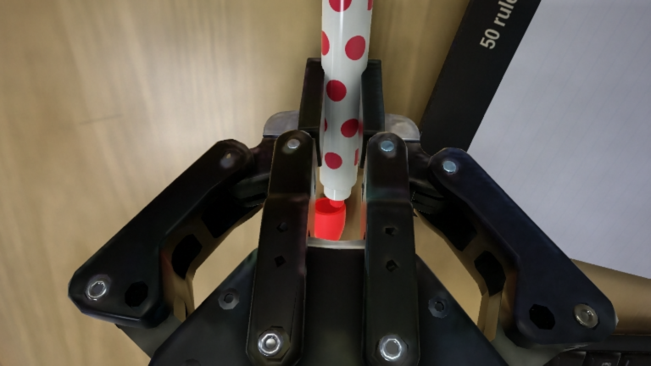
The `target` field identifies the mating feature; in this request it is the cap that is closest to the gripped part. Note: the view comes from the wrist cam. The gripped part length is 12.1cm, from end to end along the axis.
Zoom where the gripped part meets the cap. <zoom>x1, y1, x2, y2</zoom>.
<zoom>280, 100, 420, 240</zoom>
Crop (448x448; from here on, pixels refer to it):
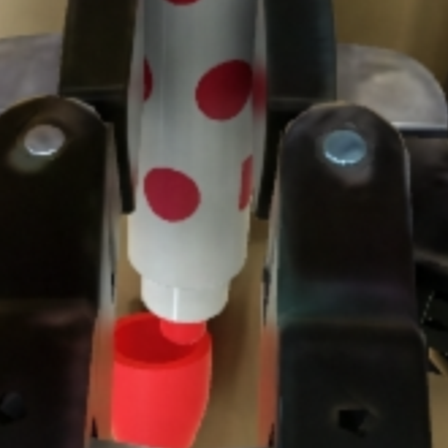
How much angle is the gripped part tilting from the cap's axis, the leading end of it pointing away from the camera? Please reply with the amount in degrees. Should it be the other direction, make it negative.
9.8
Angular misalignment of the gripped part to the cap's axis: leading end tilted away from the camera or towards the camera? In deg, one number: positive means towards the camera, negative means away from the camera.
-9.8
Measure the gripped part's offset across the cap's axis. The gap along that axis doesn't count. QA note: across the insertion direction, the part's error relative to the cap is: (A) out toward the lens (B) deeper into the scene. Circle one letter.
A
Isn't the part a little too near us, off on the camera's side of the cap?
Yes
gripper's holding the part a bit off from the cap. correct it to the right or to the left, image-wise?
to the left
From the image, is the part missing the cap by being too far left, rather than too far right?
No
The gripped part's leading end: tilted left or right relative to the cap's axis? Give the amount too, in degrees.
1.1° left
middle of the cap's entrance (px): (155, 340)
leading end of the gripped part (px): (182, 334)
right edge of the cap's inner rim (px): (199, 340)
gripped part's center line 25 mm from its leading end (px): (189, 196)
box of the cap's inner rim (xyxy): [112, 318, 198, 363]
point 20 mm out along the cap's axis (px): (156, 222)
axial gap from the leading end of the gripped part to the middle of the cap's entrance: 2.6 mm
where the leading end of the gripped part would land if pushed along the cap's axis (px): (182, 349)
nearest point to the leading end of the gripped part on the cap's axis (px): (155, 325)
